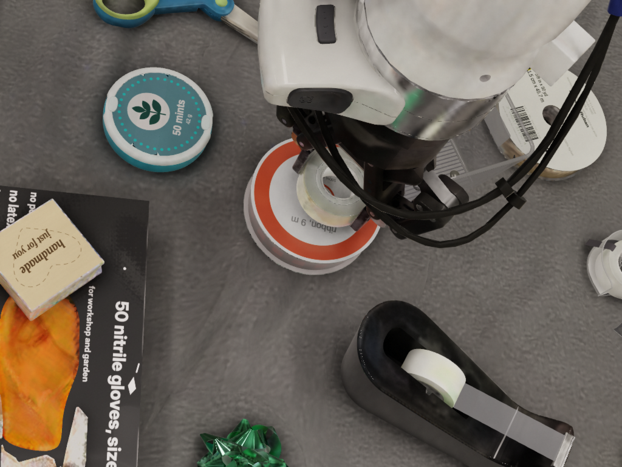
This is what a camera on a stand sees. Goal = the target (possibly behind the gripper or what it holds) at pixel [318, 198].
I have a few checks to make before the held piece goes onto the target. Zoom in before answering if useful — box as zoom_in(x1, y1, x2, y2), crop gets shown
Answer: zoom_in(170, 40, 440, 310)
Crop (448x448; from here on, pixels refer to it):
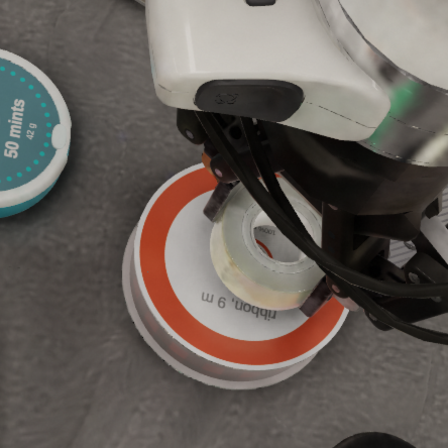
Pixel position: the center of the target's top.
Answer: (246, 262)
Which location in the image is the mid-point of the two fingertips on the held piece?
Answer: (269, 252)
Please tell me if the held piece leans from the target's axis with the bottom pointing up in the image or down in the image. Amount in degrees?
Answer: 0°
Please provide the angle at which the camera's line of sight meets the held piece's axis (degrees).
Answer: 30°
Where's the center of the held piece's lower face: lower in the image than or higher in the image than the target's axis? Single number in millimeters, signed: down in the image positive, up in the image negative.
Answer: 1.0
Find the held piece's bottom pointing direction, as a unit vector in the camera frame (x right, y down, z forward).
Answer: [-0.27, 0.37, 0.89]
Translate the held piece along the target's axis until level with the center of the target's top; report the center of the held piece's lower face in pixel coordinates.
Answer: (264, 266)
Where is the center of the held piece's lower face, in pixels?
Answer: (273, 255)
